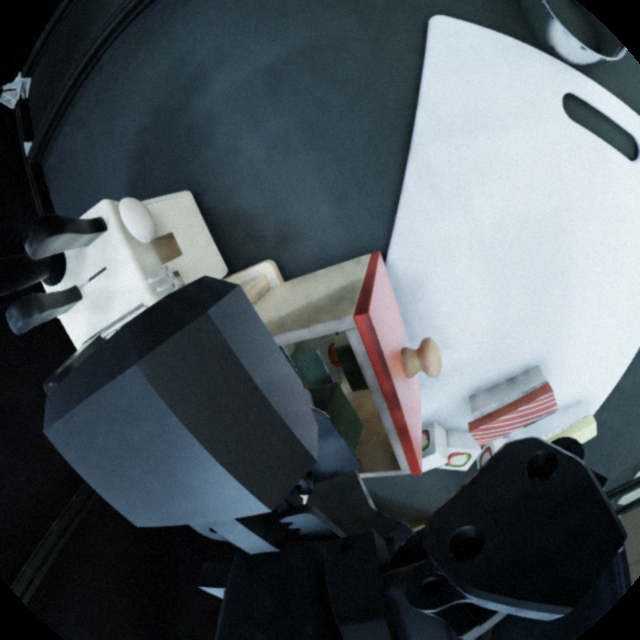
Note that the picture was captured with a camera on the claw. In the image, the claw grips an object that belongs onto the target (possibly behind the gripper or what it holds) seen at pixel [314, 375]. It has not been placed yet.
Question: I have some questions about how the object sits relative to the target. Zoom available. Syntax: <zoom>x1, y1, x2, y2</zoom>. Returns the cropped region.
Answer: <zoom>270, 320, 420, 470</zoom>
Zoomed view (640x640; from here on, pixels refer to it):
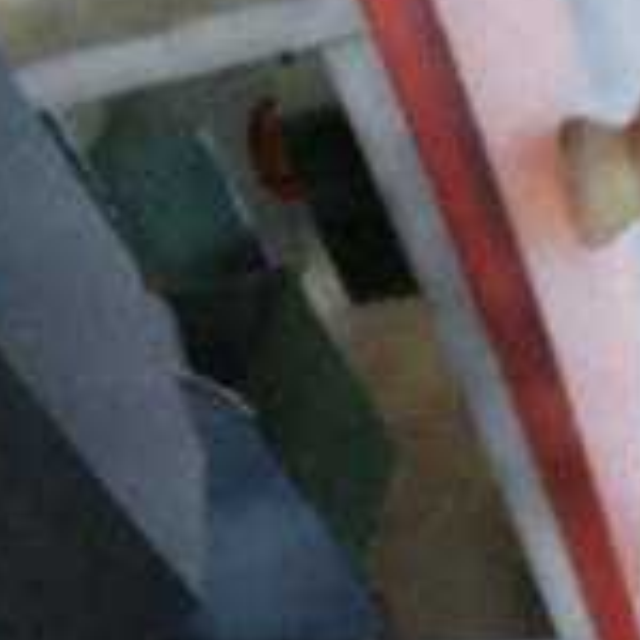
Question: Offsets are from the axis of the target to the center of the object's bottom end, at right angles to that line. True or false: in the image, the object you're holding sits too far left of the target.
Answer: False
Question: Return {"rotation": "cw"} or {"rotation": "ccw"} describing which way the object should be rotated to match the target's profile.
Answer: {"rotation": "cw"}
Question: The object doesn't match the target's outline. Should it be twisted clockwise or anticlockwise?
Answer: clockwise
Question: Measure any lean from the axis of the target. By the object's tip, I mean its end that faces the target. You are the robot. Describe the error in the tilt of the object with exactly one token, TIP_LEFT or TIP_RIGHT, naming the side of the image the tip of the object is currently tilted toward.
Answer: TIP_RIGHT
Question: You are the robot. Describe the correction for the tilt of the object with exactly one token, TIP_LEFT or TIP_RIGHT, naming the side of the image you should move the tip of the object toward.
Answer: TIP_LEFT
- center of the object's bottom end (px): [238, 378]
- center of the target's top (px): [190, 237]
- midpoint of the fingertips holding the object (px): [192, 416]
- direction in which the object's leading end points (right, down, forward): [0.33, -0.48, 0.81]
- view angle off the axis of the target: 43°
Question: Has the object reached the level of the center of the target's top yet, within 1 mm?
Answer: no
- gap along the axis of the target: 25.9 mm
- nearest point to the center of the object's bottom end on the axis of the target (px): [142, 352]
